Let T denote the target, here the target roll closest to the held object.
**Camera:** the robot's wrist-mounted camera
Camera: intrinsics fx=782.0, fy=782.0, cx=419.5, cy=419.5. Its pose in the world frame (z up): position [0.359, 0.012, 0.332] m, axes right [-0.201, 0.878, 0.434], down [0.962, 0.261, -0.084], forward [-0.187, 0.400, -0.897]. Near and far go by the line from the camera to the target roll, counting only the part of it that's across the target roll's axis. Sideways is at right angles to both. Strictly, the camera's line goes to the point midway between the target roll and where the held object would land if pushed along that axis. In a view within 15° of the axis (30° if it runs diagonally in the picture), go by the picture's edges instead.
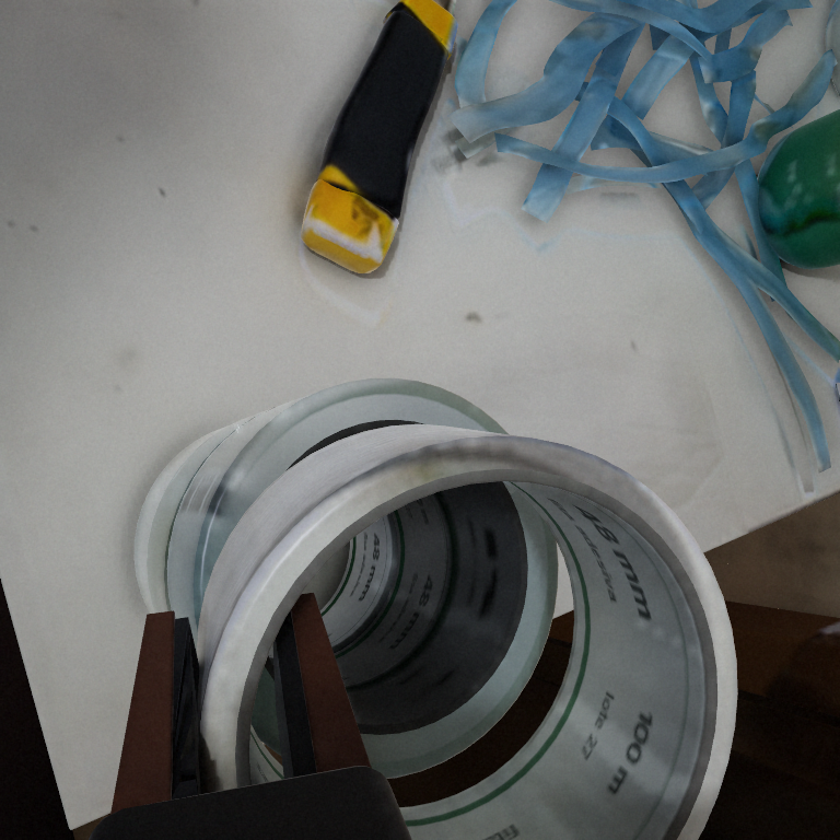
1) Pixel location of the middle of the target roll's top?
x=397, y=573
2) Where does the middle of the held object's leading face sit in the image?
x=414, y=632
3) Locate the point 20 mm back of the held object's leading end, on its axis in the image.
x=442, y=663
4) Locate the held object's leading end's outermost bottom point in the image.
x=344, y=836
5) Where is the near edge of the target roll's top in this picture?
x=206, y=514
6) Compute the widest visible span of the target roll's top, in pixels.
406
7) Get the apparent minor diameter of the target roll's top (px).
361
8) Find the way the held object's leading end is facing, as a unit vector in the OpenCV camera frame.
[-0.28, -0.04, 0.96]
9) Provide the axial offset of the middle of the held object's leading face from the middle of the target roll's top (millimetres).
36.1
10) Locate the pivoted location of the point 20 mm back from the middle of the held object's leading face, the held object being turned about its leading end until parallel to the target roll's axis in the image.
x=458, y=649
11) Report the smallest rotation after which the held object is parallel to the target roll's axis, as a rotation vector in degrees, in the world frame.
[-7, -9, 0]
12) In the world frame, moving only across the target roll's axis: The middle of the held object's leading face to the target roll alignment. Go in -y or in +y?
+y
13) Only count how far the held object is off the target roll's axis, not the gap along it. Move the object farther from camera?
Yes
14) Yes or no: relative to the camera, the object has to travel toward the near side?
No
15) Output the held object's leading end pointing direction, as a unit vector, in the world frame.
[-0.16, 0.13, -0.98]
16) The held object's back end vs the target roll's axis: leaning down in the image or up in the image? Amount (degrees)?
10 deg down
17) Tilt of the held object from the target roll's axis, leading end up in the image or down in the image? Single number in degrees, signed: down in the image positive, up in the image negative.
-10
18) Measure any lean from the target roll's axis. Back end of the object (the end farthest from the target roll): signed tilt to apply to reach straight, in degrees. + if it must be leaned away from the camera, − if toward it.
7°
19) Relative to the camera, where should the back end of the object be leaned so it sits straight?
Away from the camera
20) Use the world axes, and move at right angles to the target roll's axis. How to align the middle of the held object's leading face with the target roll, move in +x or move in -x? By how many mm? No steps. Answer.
11.2 mm -x
